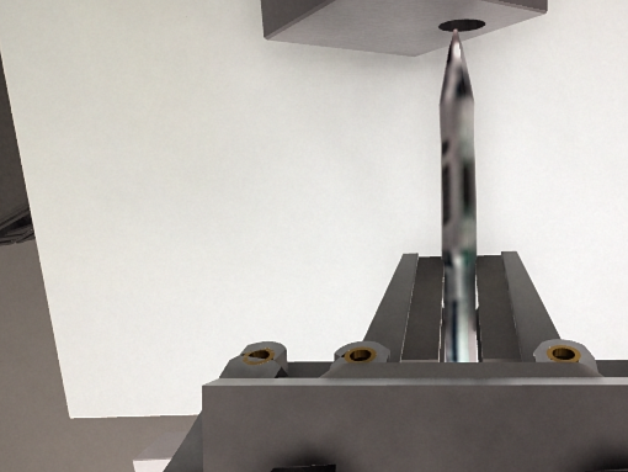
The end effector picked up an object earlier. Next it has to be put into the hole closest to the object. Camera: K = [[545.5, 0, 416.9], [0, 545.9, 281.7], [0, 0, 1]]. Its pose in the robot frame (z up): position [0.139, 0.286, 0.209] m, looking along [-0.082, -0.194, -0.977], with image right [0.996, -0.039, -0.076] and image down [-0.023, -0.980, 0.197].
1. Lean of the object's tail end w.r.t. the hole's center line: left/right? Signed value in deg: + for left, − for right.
1
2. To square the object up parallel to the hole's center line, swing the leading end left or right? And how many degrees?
1 degree left
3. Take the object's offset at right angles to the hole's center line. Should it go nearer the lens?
Yes
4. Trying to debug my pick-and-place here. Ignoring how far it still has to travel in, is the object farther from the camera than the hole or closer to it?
Farther
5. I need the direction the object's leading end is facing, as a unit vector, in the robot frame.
[0.01, 1.00, -0.01]
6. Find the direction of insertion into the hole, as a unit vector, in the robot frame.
[0.00, 1.00, 0.00]
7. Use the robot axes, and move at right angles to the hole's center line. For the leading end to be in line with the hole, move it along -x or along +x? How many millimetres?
1.6 mm +x
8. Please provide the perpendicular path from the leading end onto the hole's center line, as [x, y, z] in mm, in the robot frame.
[1.6, 0.0, 3.4]
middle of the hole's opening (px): (461, 25)
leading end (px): (455, 29)
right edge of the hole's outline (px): (486, 24)
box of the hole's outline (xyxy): [437, 18, 485, 31]
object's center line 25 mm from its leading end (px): (456, 126)
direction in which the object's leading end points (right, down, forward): [-0.03, -0.98, -0.19]
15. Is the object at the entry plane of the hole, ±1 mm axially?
yes
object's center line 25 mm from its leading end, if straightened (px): (457, 126)
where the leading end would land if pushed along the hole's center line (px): (455, 29)
